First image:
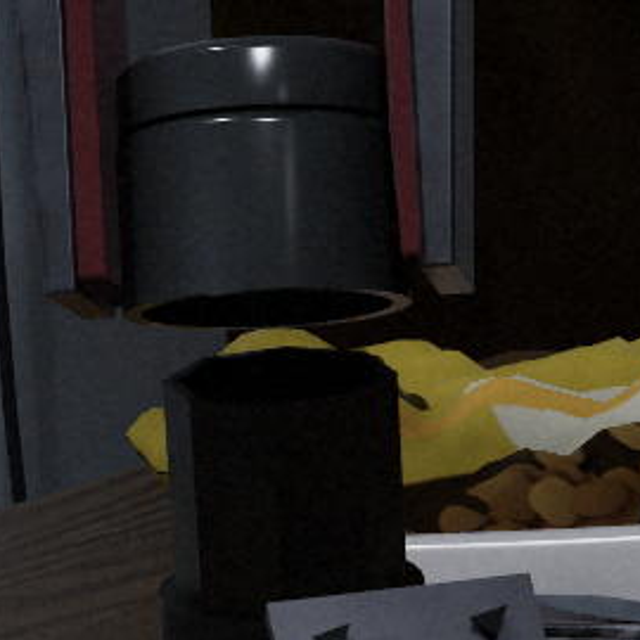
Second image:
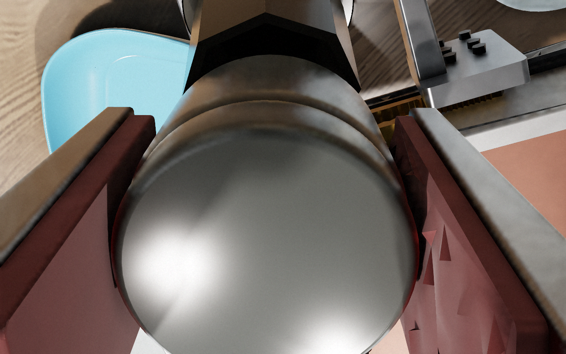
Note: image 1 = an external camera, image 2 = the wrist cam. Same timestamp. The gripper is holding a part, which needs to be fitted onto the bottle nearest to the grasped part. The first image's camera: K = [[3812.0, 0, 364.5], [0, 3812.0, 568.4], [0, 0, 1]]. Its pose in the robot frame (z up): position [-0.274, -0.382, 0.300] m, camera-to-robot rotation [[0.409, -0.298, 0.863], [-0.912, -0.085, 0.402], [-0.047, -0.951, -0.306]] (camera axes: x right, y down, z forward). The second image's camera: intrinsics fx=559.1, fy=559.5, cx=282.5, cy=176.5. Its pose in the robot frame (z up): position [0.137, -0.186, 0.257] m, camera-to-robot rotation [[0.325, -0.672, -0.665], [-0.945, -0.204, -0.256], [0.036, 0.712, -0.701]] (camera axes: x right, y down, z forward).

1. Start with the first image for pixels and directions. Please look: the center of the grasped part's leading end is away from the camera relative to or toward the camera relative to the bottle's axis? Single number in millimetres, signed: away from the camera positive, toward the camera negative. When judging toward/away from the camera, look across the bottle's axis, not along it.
-6
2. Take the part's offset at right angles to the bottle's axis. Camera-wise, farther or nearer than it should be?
Nearer
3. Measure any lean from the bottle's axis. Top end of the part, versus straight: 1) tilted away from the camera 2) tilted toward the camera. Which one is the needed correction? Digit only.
2
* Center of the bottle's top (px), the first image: (279, 375)
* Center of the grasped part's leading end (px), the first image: (267, 309)
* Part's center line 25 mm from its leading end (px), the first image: (255, 80)
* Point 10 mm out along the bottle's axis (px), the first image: (274, 287)
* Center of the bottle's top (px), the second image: (271, 93)
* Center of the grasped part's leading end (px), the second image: (271, 166)
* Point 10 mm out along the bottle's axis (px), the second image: (273, 140)
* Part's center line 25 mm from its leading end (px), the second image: (265, 263)
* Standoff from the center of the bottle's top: 9 mm
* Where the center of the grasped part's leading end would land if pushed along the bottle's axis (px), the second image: (270, 124)
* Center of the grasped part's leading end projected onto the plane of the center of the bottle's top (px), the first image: (271, 389)
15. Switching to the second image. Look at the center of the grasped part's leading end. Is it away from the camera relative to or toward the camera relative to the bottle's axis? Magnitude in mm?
Away, 6 mm
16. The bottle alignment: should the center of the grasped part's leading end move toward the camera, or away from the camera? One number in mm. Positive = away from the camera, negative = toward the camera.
-6
